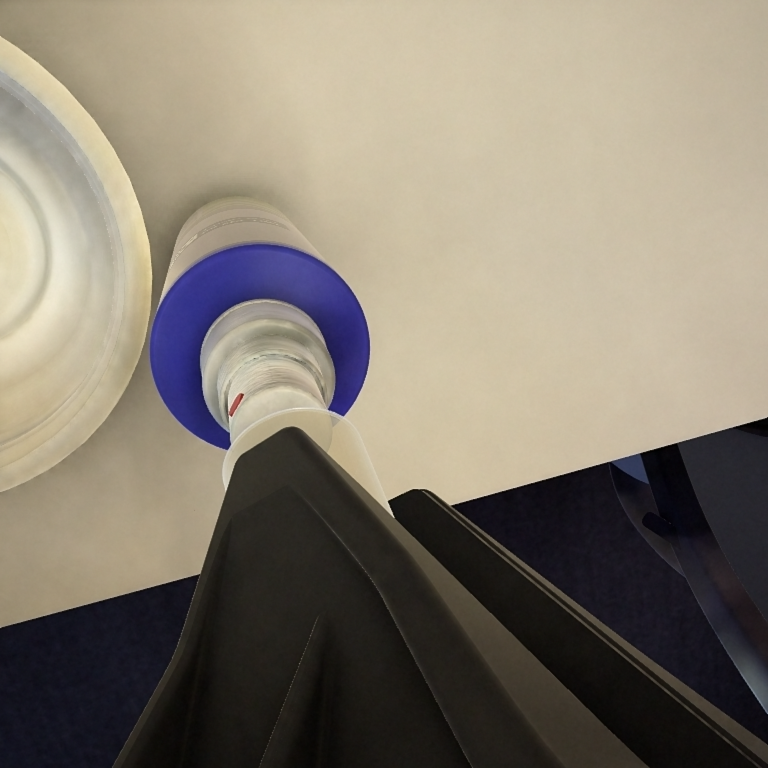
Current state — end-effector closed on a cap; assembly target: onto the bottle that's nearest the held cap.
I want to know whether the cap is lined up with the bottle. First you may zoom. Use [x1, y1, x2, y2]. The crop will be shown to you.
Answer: [170, 340, 380, 550]
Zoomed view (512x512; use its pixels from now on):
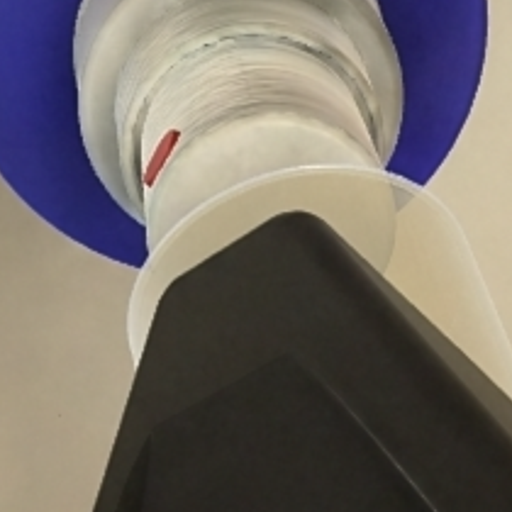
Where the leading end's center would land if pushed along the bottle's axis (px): [286, 236]
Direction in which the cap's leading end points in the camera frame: [-0.29, -0.56, 0.77]
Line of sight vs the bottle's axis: 23 deg
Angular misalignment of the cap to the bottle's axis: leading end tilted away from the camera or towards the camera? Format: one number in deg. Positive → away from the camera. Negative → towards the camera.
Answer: -17
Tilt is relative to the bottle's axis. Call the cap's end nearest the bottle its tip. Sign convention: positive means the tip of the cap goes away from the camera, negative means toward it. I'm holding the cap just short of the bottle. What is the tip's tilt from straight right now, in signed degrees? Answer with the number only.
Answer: -17
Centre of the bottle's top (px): [274, 234]
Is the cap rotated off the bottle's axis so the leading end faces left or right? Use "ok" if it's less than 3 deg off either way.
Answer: ok
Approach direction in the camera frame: [-0.22, -0.31, 0.92]
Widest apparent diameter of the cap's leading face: 353 px
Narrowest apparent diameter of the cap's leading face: 259 px
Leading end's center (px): [304, 304]
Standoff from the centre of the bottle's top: 11 mm
